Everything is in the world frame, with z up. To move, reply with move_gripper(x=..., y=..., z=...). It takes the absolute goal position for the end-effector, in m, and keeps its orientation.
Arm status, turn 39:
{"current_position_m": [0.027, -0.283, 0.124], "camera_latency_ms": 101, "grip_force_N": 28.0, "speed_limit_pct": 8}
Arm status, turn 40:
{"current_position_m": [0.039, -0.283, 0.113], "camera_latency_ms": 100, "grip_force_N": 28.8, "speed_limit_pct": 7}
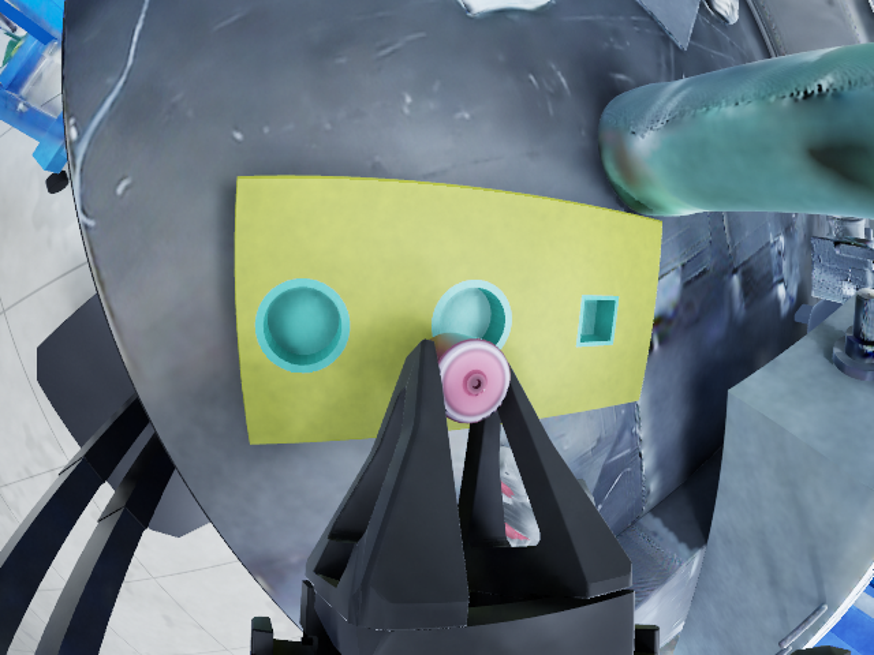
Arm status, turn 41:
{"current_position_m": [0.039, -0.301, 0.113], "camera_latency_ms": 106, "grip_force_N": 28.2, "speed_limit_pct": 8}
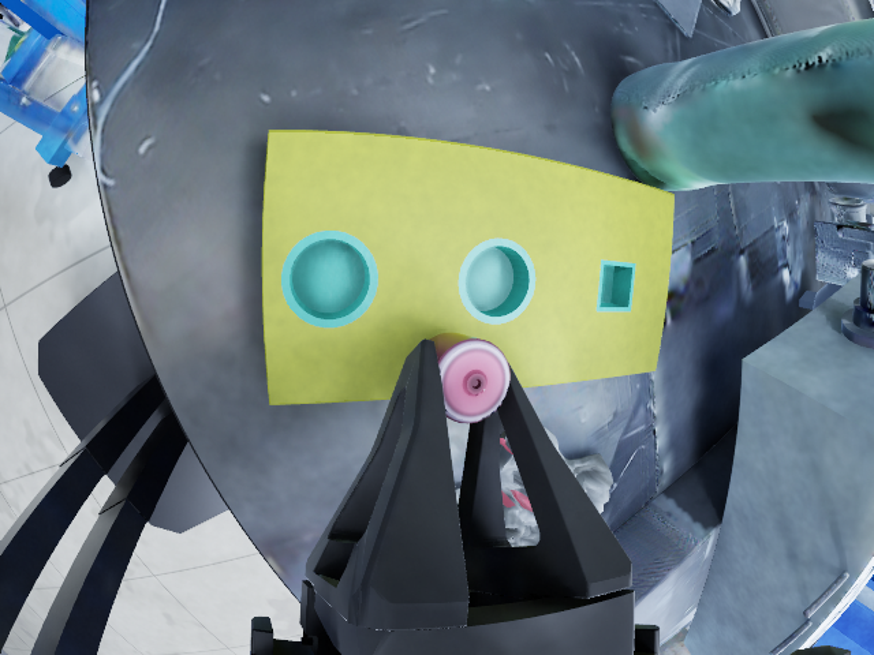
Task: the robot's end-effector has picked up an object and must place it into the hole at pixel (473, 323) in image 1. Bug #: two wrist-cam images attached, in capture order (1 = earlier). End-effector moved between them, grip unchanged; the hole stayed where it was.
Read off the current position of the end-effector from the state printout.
[0.039, -0.301, 0.113]
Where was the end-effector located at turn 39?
[0.027, -0.283, 0.124]
